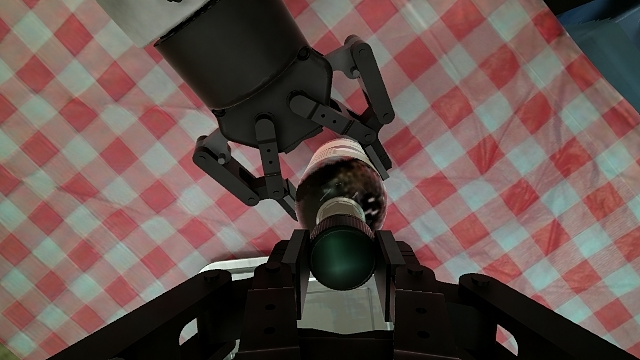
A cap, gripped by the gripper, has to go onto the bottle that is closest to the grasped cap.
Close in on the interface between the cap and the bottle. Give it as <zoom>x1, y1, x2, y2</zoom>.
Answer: <zoom>270, 150, 410, 290</zoom>
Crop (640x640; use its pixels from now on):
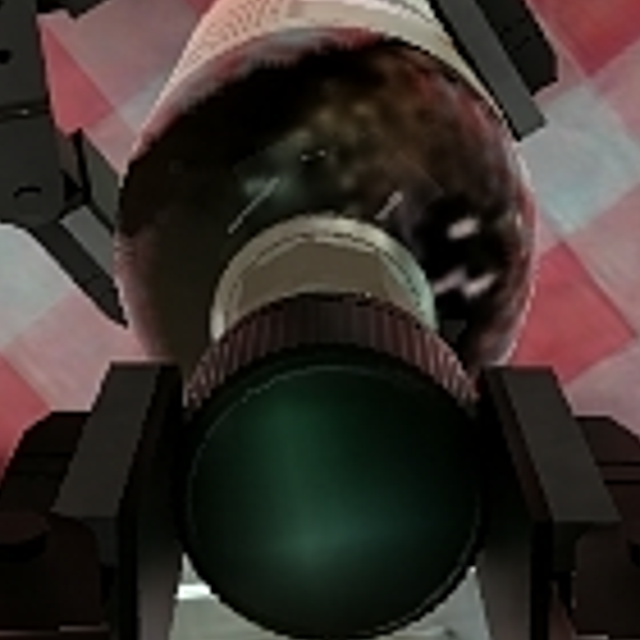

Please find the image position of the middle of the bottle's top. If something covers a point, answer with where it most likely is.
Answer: (323, 367)

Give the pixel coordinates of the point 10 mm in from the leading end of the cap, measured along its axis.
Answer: (330, 470)

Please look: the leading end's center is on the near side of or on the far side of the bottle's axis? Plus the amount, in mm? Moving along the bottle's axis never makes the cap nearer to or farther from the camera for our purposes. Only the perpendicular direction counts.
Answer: 4.3 mm to the near side

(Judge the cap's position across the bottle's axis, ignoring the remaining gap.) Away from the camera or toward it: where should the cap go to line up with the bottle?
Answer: Away from it

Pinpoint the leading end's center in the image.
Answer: (329, 430)

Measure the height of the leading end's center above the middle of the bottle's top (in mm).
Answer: 29.2

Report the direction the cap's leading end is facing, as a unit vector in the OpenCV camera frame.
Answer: [0.05, -0.20, 0.98]

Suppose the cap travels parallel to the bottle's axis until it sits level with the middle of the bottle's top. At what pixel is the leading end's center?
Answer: (328, 333)

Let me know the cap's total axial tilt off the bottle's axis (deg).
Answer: 1
